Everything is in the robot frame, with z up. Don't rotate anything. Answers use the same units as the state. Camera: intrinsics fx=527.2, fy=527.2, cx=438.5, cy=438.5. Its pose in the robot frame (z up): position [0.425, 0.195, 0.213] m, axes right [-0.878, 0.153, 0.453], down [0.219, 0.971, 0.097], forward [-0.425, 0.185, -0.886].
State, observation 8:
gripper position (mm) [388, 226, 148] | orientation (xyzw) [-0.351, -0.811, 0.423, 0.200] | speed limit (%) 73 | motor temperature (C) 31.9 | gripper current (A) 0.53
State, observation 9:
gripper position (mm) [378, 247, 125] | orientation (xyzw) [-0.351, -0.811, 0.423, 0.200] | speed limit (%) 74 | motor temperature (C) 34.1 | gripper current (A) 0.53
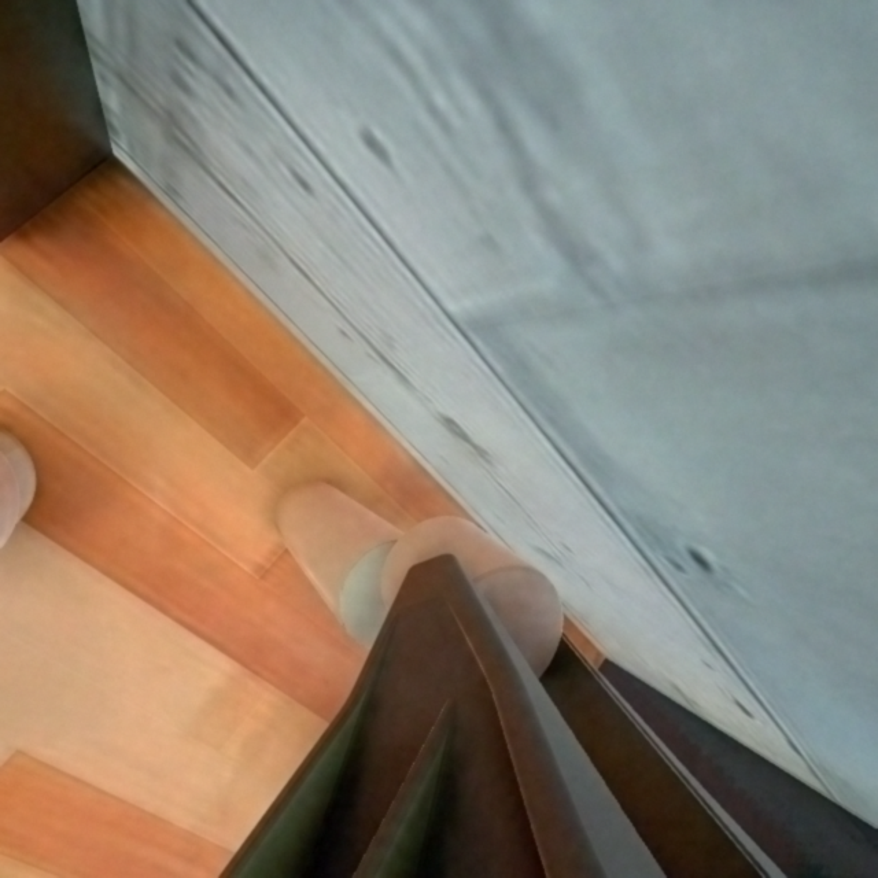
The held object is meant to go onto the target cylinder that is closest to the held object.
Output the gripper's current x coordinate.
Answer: 378 mm

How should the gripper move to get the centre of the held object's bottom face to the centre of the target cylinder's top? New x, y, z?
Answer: [385, 256, 110]
